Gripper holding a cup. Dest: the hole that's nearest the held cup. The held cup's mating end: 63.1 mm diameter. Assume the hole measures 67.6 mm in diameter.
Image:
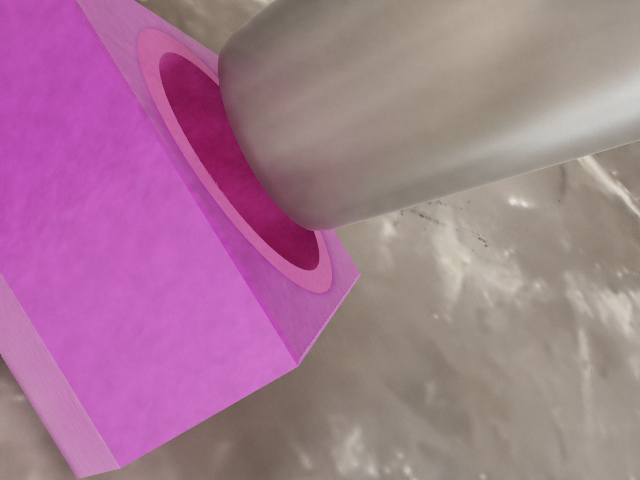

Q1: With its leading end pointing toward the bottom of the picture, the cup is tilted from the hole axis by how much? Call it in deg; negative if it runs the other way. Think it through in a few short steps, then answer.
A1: Leading end at (279, 137)
50 mm back along its center line: (446, 54)
If it were straight, that would be at (432, 31)
The difference has a component of 26.1 px toward the bottom of the picture
At about 3.97 px/mm, that's 26.1 / 3.97 = 6.6 mm
Its rear end leans asin(6.6 / 50) = 8° that way, so its leading end points toward the top of the picture
So: -8
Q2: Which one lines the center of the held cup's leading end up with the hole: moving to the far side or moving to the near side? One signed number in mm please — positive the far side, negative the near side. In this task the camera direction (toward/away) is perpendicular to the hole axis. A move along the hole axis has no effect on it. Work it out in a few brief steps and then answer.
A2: Leading end at (279, 137), hole at (248, 162)
Gap along the axis ≈ 8.8 mm
Pushed straight in, it lands at (254, 155)
Its miss has a component of 8.6 px to the far side
Scale that way ≈ 0.84 px/mm
Offset = 8.6 / 0.84 = 10.2 mm
So: -10.2
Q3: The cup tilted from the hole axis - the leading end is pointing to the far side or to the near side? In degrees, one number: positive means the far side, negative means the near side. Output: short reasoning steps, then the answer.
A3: If it were straight, the cup would be seen about 80° from end-on
It's seen about 69° from end-on
Its rear end leans 80 - 69 = 11° to the near side, so its leading end points to the far side
So: 11
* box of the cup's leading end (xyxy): [213, 41, 328, 232]
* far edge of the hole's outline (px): (269, 148)
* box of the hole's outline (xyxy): [159, 52, 318, 269]
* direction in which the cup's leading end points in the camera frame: [-0.86, 0.35, 0.37]
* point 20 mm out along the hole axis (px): (310, 120)
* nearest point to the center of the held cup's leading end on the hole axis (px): (275, 144)
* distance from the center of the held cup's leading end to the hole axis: 10.3 mm
